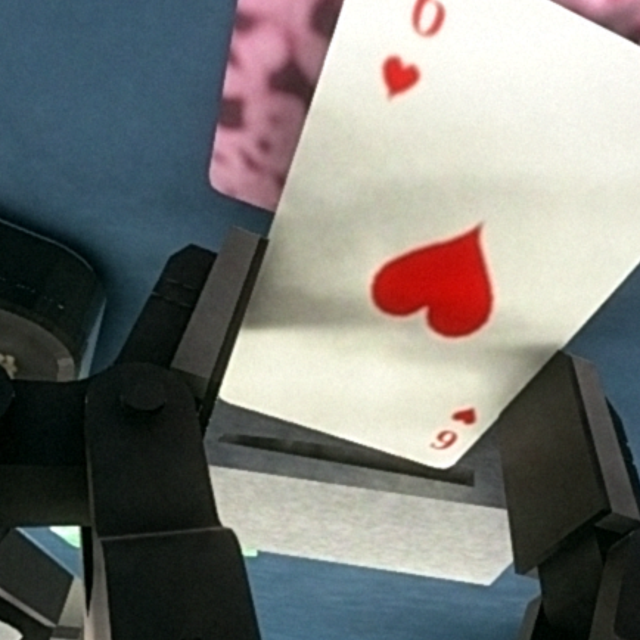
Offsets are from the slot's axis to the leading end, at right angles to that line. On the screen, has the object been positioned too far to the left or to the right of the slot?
It has been positioned too far to the left.
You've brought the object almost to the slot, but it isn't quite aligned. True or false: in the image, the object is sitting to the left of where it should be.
True
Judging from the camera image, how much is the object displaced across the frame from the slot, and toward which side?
3 mm toward the left
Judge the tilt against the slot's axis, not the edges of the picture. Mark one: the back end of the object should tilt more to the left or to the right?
left
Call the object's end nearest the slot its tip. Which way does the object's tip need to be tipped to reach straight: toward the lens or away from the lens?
Away from the lens, by 10°.
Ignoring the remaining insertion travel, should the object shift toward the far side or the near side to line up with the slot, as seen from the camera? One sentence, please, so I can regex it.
It should shift toward the near side.
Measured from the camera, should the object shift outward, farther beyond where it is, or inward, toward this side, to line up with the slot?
Inward
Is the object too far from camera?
Yes
